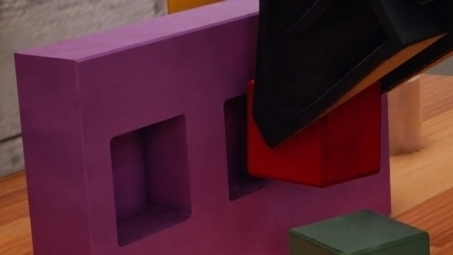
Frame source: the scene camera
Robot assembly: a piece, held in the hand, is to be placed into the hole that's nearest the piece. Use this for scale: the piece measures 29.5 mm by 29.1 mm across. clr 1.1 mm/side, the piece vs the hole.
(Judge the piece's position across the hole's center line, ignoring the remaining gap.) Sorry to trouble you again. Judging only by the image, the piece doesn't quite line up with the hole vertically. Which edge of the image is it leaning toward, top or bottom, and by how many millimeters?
Top, 6.2 mm

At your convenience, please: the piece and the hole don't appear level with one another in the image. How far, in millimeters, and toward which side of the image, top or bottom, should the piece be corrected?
Toward the bottom, 6.2 mm

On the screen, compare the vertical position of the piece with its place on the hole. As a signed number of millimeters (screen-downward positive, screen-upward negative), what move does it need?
+6.2 mm

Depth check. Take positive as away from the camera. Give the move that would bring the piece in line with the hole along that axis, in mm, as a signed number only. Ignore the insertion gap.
-3.4

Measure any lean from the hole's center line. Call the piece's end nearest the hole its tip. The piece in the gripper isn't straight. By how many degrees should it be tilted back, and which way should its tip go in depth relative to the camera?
2°, tip toward the camera

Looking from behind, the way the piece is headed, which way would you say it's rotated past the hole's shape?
Clockwise.
